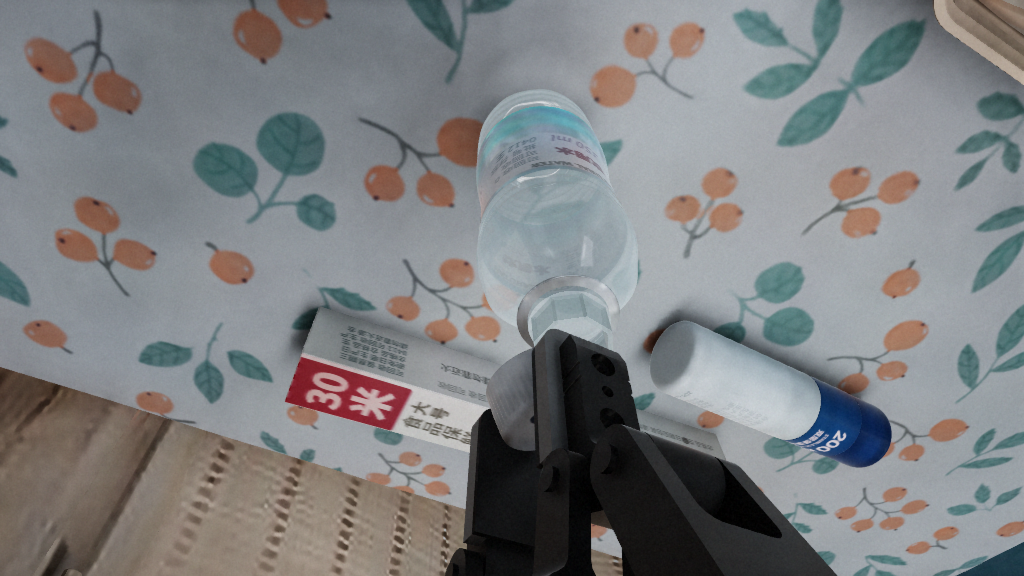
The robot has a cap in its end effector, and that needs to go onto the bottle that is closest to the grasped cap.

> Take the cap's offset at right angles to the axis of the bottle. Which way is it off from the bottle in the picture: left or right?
Left
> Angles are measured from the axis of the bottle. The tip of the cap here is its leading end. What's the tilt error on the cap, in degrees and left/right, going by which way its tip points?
16° left
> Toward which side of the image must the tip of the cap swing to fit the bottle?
Right
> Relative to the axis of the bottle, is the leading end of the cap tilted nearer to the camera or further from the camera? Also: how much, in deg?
13 degrees nearer
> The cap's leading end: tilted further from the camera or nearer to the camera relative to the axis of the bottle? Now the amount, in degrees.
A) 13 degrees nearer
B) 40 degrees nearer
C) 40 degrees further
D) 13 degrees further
A
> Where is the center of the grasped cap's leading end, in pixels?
(535, 378)
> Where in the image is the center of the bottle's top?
(574, 348)
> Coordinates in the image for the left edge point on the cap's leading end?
(486, 397)
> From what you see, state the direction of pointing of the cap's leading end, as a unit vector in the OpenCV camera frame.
[-0.34, -0.68, 0.65]
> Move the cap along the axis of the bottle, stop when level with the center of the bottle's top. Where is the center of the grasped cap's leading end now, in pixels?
(533, 355)
